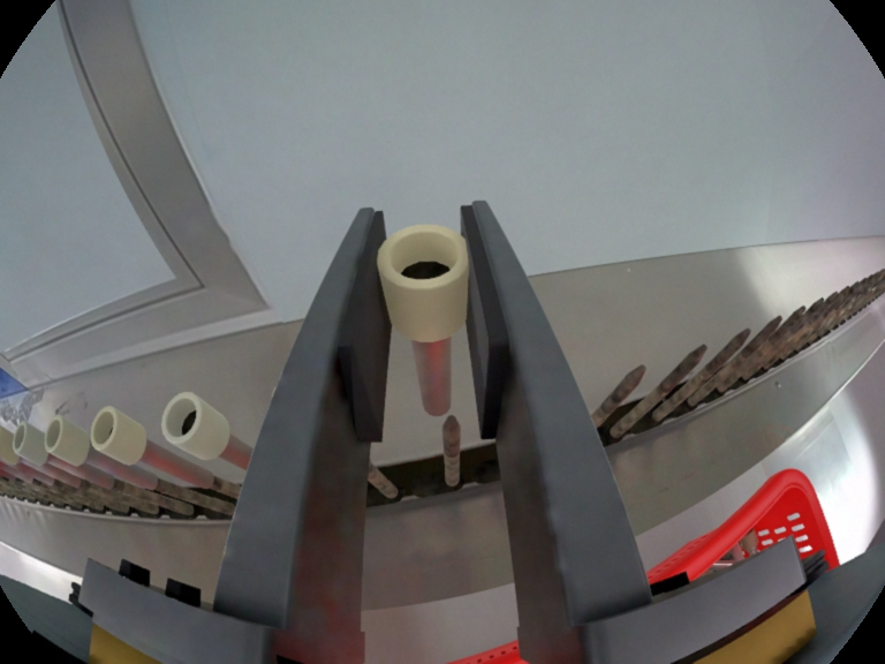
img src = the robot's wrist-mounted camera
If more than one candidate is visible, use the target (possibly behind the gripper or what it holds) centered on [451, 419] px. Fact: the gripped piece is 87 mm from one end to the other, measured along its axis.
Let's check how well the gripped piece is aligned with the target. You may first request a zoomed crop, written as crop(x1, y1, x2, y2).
crop(380, 350, 500, 470)
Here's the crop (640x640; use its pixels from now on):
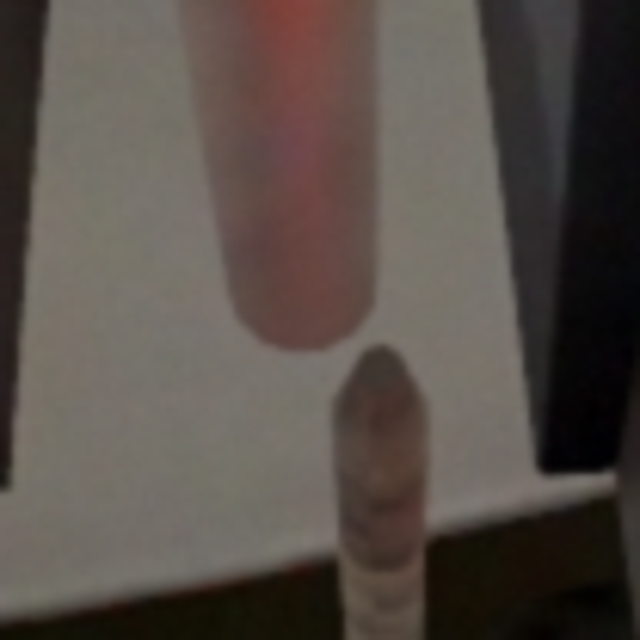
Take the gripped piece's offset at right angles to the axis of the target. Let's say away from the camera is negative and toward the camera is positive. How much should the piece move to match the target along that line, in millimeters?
+5 mm
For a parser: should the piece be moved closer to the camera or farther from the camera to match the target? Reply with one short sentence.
It should be moved closer to the camera.
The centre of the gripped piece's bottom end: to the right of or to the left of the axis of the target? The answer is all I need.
left
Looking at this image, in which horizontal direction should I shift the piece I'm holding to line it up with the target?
To the right.
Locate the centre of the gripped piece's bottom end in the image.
(303, 282)
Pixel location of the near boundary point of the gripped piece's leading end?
(307, 353)
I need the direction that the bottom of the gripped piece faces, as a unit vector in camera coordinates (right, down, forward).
[0.02, 0.56, 0.83]
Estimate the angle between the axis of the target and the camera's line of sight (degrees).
20.5°
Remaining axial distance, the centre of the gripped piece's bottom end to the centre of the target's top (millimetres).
6 mm
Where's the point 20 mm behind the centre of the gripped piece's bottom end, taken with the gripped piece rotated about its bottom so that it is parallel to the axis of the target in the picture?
(291, 172)
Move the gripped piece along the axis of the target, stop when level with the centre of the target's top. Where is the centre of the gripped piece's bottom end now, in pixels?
(306, 311)
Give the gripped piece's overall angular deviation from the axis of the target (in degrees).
0.8°
